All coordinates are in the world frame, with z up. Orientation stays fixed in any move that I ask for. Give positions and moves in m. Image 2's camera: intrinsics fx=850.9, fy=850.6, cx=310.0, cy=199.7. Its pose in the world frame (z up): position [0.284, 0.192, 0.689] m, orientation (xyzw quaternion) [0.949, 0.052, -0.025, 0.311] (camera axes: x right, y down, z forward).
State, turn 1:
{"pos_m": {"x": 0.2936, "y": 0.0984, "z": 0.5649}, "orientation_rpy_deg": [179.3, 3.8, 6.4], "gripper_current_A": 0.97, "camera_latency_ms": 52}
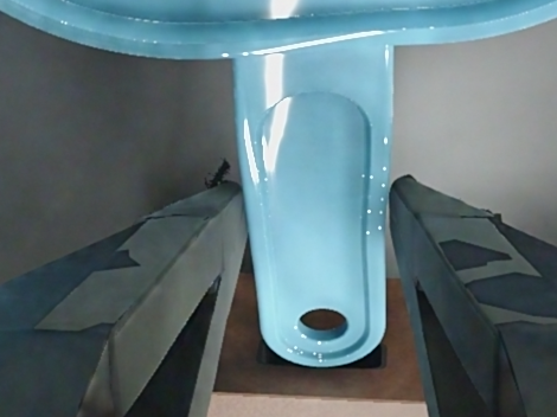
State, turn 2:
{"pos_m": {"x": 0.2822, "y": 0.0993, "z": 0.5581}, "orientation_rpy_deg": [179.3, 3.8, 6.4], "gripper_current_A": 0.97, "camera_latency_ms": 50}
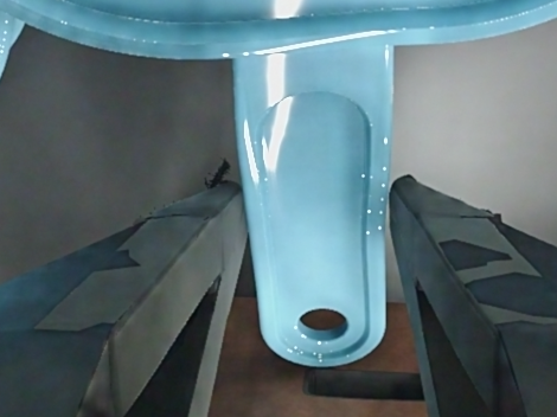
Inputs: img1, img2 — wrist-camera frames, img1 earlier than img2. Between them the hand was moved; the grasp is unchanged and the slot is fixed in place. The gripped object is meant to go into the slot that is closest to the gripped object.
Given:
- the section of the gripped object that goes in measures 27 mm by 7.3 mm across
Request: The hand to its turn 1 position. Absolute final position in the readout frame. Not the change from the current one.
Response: {"x": 0.2936, "y": 0.0984, "z": 0.5649}
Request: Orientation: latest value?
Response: [179.3, 3.8, 6.4]
